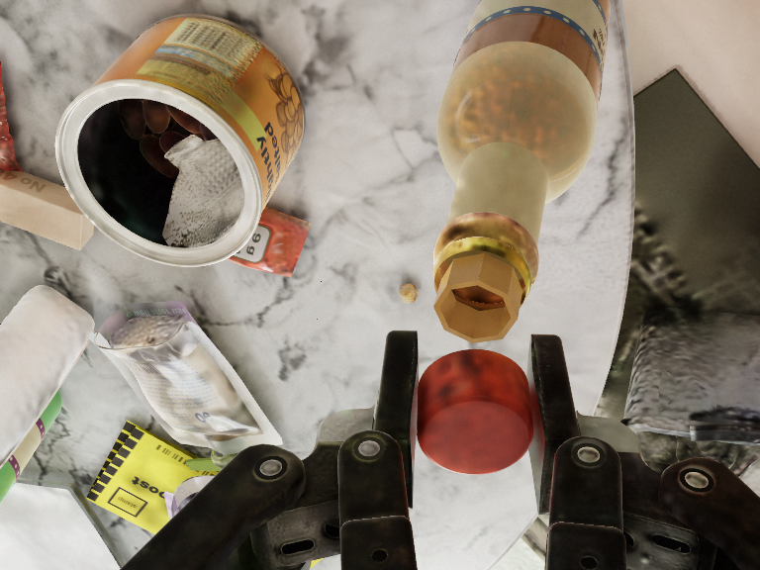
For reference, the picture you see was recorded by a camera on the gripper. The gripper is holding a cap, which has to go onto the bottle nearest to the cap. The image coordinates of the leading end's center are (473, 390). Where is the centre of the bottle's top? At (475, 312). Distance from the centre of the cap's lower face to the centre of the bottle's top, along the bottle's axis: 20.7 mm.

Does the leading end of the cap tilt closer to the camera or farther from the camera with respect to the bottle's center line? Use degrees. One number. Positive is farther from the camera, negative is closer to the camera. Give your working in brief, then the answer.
If it were straight, the cap would be seen about 47° from end-on
It's seen about 45° from end-on
Its rear end leans 47 - 45 = 2° closer to the camera, so its leading end points farther from the camera
So: 2

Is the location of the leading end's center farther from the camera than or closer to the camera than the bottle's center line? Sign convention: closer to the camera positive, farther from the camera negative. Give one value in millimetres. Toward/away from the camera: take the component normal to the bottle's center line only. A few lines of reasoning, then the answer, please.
Leading end at (473, 390), bottle at (475, 312)
Gap along the axis ≈ 20.7 mm
Pushed straight on, it lands at (486, 327)
Its miss has a component of 11.8 px farther from the camera
Scale that way ≈ 3.16 px/mm
Offset = 11.8 / 3.16 = 3.7 mm
So: -3.7

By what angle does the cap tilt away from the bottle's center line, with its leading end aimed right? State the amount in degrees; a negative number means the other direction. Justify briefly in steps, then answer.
Leading end at (473, 390)
10 mm back along its center line: (475, 424)
If it were straight, that would be at (465, 424)
The difference has a component of 9.5 px right
At about 4.81 px/mm, that's 9.5 / 4.81 = 2.0 mm
Its rear end leans asin(2.0 / 10) = 12° that way, so its leading end points left
So: -12
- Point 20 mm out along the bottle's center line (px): (460, 372)
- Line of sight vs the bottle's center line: 42°
